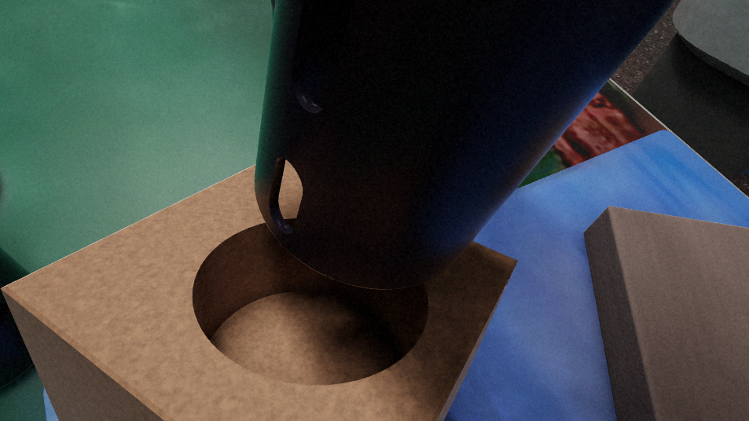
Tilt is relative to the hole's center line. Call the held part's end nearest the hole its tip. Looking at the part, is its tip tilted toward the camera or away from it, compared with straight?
away
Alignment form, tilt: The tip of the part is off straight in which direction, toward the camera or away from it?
The tip is off straight by 17.5° away from the camera.
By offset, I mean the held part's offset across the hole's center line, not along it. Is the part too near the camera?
No
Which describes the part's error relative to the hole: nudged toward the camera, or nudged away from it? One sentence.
It's nudged away from the camera.
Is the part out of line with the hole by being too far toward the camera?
No
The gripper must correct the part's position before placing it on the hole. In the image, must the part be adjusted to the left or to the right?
To the left
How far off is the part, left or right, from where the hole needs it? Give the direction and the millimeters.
9 mm right
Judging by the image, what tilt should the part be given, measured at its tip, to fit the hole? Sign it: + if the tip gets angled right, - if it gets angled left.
8.5°
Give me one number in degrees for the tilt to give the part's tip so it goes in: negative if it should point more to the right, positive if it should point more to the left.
-8.5°
